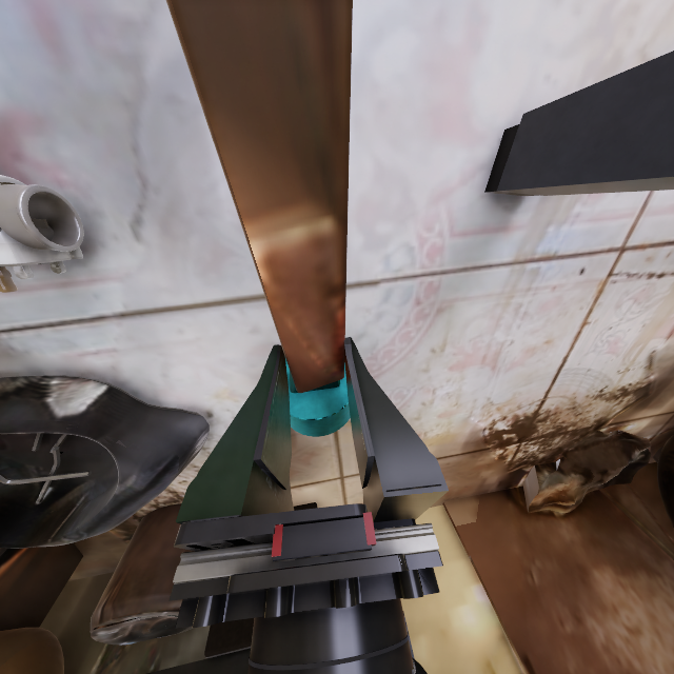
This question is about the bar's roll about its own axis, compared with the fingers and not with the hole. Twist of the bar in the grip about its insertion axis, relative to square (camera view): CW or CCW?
CCW
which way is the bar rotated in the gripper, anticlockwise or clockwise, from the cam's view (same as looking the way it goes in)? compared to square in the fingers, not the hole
anticlockwise
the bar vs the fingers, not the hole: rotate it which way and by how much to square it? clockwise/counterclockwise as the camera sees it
clockwise, 15.2°
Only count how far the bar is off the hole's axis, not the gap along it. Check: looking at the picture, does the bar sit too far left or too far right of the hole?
Too far right
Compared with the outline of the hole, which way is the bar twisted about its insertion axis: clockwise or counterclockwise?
It's twisted counterclockwise.
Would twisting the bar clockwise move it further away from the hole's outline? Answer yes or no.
No
